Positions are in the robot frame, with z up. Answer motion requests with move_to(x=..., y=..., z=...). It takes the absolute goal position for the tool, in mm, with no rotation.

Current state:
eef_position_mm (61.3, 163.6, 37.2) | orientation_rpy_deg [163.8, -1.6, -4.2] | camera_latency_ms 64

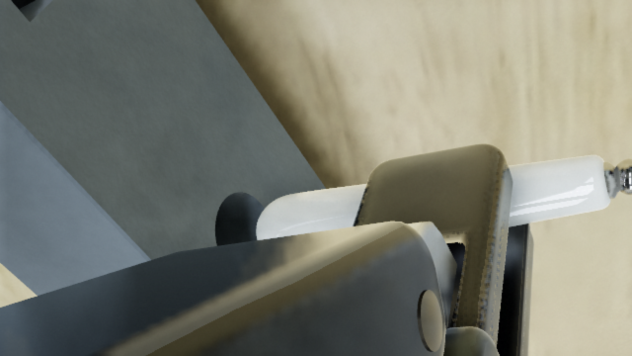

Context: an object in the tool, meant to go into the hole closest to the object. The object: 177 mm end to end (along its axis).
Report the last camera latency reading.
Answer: 64 ms
